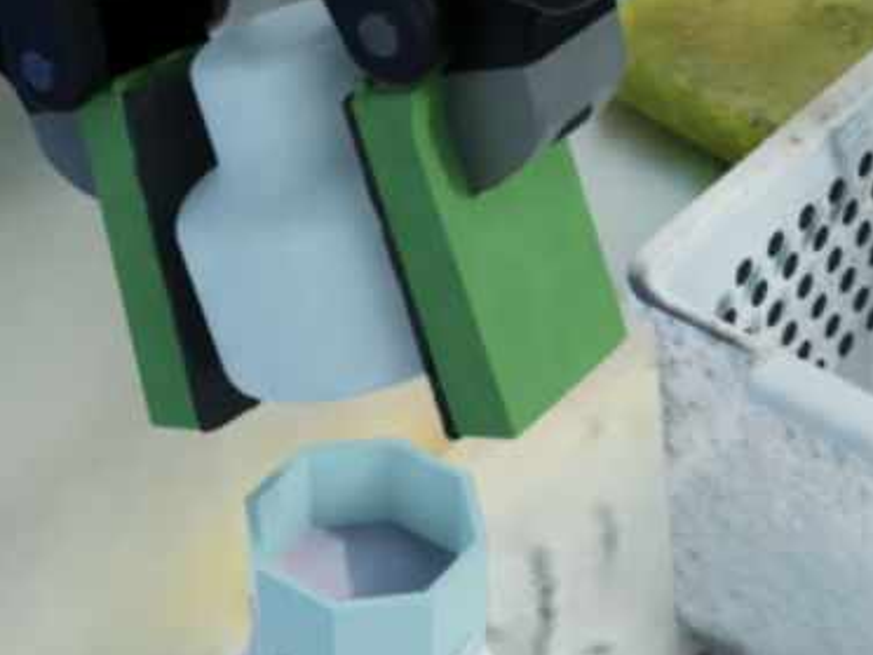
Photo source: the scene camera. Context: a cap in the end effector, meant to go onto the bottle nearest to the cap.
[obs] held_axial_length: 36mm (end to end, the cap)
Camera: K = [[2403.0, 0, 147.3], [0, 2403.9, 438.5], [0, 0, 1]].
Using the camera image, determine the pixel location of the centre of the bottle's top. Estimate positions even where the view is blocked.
(365, 519)
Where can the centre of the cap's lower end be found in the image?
(378, 330)
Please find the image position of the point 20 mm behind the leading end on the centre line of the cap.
(319, 168)
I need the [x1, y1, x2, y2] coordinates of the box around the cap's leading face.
[232, 254, 530, 411]
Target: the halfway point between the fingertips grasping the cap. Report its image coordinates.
(396, 387)
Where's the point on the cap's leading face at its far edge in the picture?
(392, 265)
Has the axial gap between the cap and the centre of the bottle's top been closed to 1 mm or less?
No
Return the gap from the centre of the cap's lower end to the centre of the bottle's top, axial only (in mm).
26.7
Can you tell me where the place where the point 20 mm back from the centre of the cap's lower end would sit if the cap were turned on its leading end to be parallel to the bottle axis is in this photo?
(379, 186)
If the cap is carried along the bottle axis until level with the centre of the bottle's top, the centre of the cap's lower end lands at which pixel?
(378, 499)
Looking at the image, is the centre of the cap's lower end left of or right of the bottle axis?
Right
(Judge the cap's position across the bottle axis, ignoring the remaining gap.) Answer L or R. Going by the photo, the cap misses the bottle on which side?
R
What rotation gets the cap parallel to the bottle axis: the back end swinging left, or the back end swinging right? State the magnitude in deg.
18.4° right
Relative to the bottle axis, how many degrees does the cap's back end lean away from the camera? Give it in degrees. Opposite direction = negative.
17.1
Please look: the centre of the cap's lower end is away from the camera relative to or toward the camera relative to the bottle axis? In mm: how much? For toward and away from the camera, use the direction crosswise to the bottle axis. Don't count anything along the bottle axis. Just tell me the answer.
3.2 mm away
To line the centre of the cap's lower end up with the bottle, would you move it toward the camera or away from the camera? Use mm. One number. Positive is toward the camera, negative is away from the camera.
3.2
